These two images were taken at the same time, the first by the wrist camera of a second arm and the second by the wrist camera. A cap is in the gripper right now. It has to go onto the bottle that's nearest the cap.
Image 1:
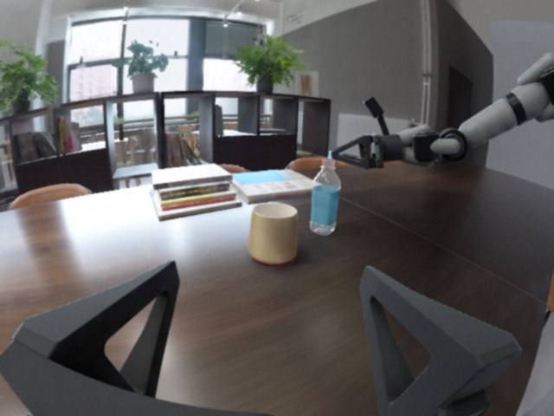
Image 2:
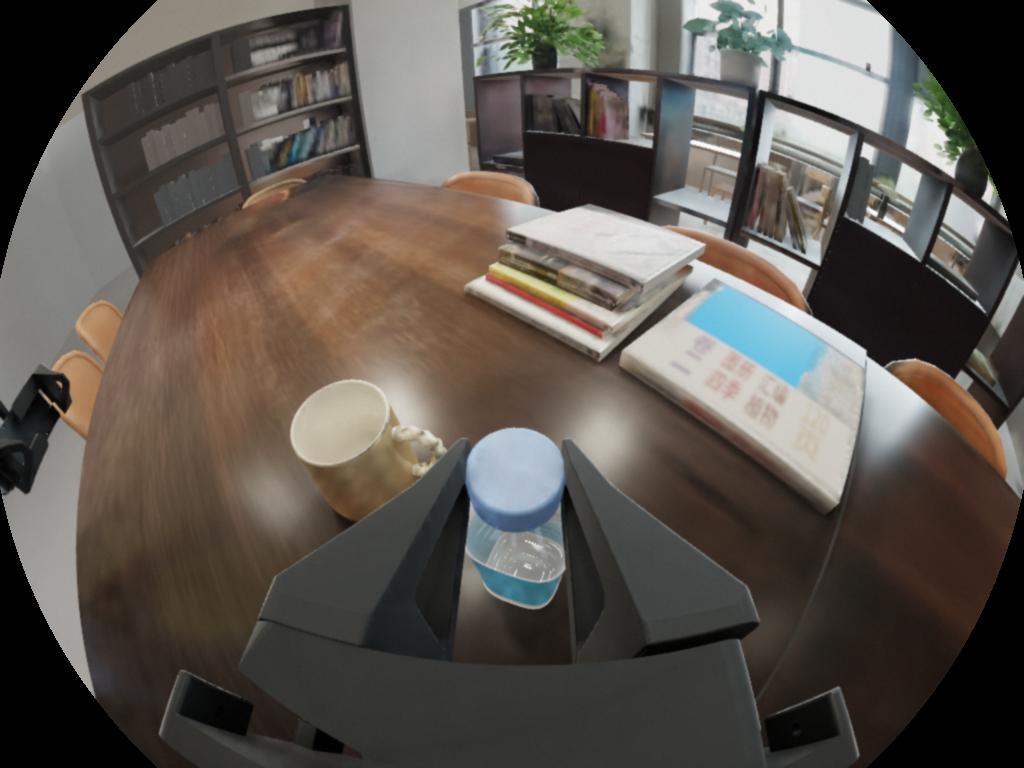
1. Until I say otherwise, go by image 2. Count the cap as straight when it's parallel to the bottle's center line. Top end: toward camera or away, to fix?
away
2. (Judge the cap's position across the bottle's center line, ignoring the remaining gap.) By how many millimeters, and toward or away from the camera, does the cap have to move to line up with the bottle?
14.2 mm away from the camera.
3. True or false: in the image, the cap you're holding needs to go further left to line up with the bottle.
False
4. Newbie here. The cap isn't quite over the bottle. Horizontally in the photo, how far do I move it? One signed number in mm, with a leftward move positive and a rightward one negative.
-3.1 mm
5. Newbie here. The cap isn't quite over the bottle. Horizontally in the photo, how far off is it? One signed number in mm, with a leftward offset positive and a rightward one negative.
+3.1 mm
